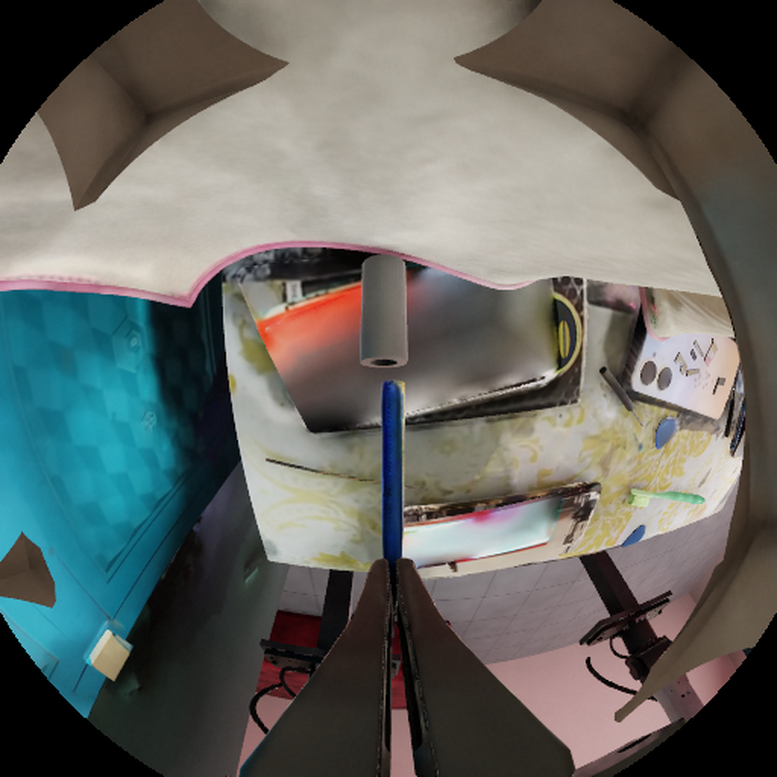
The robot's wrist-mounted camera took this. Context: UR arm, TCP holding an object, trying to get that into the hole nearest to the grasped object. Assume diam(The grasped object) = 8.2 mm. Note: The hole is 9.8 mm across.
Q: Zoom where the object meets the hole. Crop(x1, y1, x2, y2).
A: crop(330, 270, 490, 430)
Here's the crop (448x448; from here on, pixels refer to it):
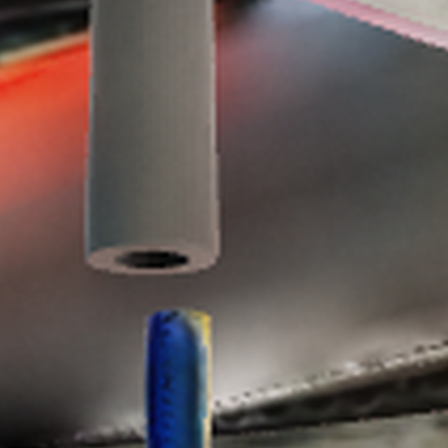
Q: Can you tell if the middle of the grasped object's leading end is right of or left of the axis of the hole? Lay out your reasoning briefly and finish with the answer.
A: Leading end at x=177, y=320, hole at x=151, y=260
Gap along the axis ≈ 7.8 mm
Pushed straight in, it lands at x=177, y=260
Its miss has a component of 25.9 px right
Scale that way ≈ 7.77 px/mm
Offset = 25.9 / 7.77 = 3.3 mm
Final answer: right
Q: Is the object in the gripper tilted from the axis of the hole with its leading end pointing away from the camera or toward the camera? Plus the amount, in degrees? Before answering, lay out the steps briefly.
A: If it were straight, the object would be seen about 81° from end-on
It's seen about 70° from end-on
Its back end leans 81 - 70 = 11° toward the camera, so its leading end points away from the camera
Final answer: away, 11°
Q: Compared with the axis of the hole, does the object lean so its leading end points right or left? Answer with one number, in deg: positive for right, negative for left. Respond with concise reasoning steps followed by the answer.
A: Leading end at x=177, y=320
10 mm back along its center line: x=177, y=397
If it were straight, that would be at x=178, y=399
The difference has a component of 0.8 px left
At about 8.03 px/mm, that's 0.8 / 8.03 = 0.1 mm
Its back end leans asin(0.1 / 10) = 1° that way, so its leading end points right
Final answer: +1
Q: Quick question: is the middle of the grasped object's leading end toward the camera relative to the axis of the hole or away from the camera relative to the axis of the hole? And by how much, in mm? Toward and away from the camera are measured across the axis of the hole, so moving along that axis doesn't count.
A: Can't tell exactly from this view: somewhere between 9.0 mm toward and 1.0 mm away. A closer look or another angle would help.
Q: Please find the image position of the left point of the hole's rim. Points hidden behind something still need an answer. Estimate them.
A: x=112, y=260
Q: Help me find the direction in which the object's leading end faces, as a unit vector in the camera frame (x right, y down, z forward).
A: [0.01, -0.94, 0.33]
